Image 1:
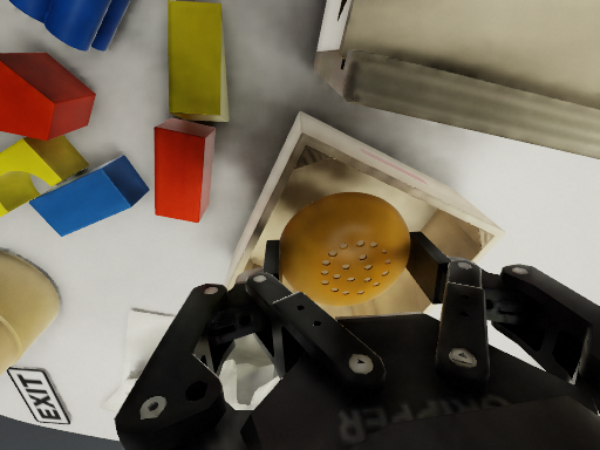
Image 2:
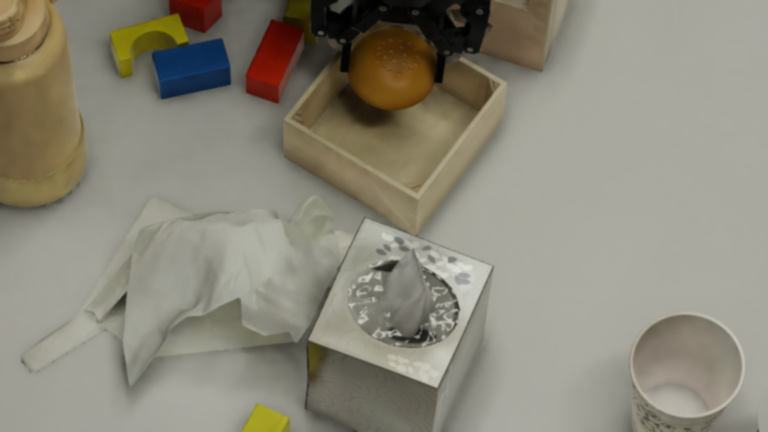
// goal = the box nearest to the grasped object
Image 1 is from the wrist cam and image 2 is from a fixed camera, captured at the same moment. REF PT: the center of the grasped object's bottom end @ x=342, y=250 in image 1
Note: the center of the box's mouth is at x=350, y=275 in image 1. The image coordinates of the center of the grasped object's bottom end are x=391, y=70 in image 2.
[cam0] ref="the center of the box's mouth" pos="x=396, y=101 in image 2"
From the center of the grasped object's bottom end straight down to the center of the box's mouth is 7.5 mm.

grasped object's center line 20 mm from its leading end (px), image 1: x=350, y=274
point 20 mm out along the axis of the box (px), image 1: x=355, y=297
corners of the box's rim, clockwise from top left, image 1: x=307, y=144, x=494, y=236, x=378, y=359, x=225, y=308
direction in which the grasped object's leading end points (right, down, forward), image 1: [-0.06, -0.53, 0.84]
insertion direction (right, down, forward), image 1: [-0.01, -0.49, 0.87]
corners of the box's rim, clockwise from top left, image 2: x=376, y=13, x=499, y=84, x=417, y=192, x=292, y=117
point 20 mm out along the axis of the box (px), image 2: x=397, y=88
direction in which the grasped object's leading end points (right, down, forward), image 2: [-0.06, 0.42, 0.90]
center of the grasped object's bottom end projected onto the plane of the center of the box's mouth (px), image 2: x=391, y=75
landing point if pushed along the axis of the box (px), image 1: x=341, y=243
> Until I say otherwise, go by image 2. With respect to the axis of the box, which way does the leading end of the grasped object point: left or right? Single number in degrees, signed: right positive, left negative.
-2.6
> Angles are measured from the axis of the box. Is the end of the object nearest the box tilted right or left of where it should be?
left
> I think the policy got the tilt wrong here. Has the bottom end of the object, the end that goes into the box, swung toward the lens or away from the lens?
away
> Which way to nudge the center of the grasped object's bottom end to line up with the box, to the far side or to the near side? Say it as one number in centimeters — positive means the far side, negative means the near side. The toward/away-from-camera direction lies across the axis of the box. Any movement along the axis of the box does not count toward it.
-2.42
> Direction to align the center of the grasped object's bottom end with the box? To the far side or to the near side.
near side
